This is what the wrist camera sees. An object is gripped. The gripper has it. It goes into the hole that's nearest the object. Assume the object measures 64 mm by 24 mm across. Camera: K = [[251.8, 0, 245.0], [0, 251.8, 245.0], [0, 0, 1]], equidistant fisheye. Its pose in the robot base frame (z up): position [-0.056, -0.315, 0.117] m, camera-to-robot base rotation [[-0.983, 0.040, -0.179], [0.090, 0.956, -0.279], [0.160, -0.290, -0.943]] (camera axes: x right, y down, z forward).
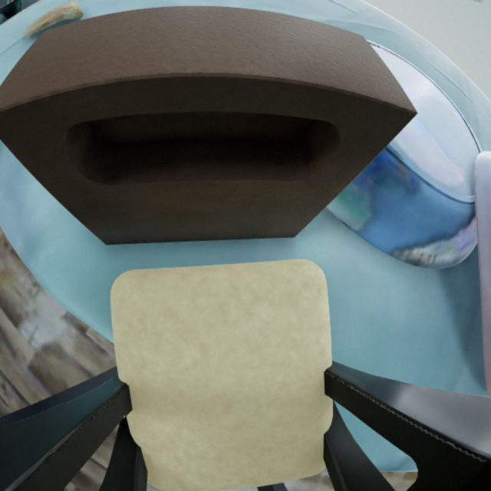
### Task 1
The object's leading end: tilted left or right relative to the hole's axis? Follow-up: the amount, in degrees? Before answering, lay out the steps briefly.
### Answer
Leading end at (216, 266)
50 mm back along its center line: (231, 419)
If it were straight, that would be at (231, 427)
The difference has a component of 0.7 px right
At about 3.24 px/mm, that's 0.7 / 3.24 = 0.2 mm
Its tail end leans asin(0.2 / 50) = 0° that way
So: 0 deg
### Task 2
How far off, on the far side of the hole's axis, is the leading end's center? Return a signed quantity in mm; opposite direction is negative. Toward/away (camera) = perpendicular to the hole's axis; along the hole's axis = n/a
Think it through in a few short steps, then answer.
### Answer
Leading end at (216, 266), hole at (202, 151)
Gap along the axis ≈ 21.5 mm
Pushed straight in, it lands at (213, 202)
Its miss has a component of 49.7 px to the far side
Scale that way ≈ 1.84 px/mm
Offset = 49.7 / 1.84 = 27.0 mm
So: 27.0
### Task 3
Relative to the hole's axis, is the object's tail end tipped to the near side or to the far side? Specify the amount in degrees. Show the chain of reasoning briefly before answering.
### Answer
Leading end at (216, 266)
50 mm back along its center line: (231, 419)
If it were straight, that would be at (231, 427)
The difference has a component of 6.4 px to the far side
At about 1.21 px/mm, that's 6.4 / 1.21 = 5.3 mm
Its tail end leans asin(5.3 / 50) = 6° that way, so its leading end points to the near side
So: Far side, 6 deg
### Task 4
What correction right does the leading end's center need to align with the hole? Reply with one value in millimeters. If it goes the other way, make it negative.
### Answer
-2.5
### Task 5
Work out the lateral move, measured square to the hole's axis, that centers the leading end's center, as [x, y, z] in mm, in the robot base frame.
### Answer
[3.7, 0.0, 26.8]
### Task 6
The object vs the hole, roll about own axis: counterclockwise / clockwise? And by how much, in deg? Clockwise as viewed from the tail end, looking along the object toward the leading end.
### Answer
Counterclockwise, 3 deg
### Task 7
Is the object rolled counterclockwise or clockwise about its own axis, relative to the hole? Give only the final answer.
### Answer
Counterclockwise
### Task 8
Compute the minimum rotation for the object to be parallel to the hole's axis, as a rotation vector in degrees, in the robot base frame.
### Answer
[6, 0, -1]
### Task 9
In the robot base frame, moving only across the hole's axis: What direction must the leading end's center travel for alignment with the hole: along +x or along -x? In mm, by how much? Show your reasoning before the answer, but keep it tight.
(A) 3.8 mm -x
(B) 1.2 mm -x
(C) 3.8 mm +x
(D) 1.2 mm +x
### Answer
Move right ≈ -2.5 mm, along [-1.00, 0.00, 0.05]
Move to the far side ≈ -27.0 mm, along [-0.05, 0.00, -1.00]
x: -2.5 × -1.0 + -27.0 × -0.05 = 3.8 mm
So: C
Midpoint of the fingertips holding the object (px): (225, 376)
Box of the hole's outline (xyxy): [50, 126, 354, 187]
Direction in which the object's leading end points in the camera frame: [-0.08, -0.98, 0.18]
